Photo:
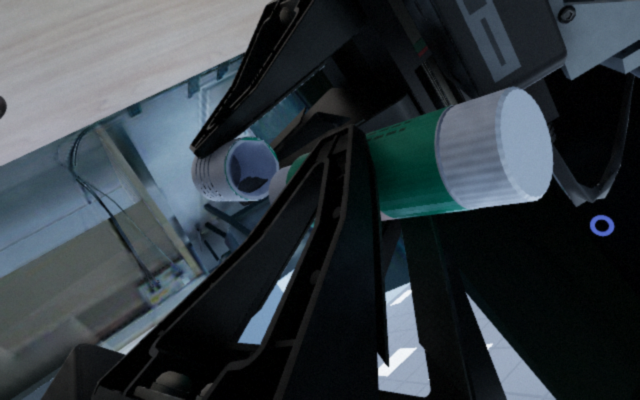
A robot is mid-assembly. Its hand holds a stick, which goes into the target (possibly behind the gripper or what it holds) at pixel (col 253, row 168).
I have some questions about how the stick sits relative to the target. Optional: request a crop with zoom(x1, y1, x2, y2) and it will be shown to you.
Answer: zoom(140, 50, 490, 400)
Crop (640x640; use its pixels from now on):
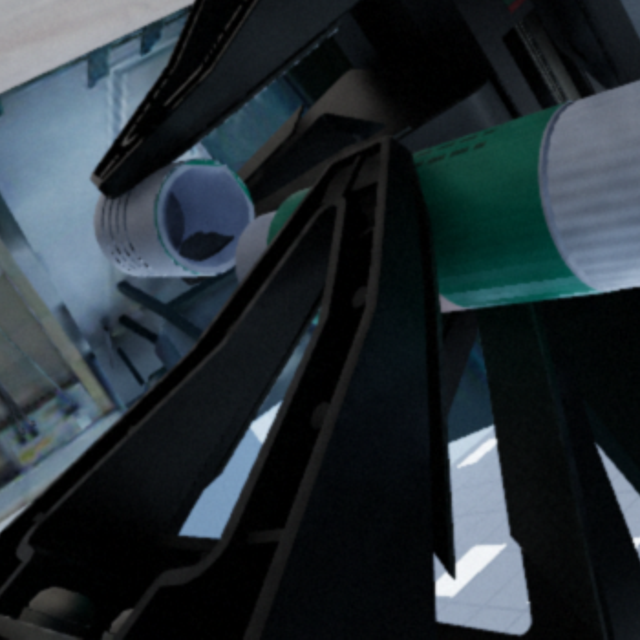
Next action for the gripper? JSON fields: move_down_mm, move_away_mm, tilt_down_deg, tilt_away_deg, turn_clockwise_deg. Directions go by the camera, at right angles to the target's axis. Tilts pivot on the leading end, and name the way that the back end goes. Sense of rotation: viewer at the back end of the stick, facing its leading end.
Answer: {"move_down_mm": -10.5, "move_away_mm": 1.5, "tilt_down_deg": 7, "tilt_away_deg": 0, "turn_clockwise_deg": 0}
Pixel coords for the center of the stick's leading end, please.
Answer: [280, 266]
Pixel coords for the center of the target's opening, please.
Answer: [207, 216]
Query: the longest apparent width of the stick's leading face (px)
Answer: 108 px
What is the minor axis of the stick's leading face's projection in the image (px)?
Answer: 85 px
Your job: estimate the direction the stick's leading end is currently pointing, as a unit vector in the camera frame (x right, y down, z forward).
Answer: [-0.64, 0.13, 0.76]
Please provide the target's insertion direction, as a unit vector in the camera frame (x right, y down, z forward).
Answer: [-0.65, 0.00, 0.76]
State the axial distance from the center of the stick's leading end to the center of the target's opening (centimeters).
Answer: 2.57 cm
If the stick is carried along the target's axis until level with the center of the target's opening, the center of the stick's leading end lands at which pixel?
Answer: [205, 267]
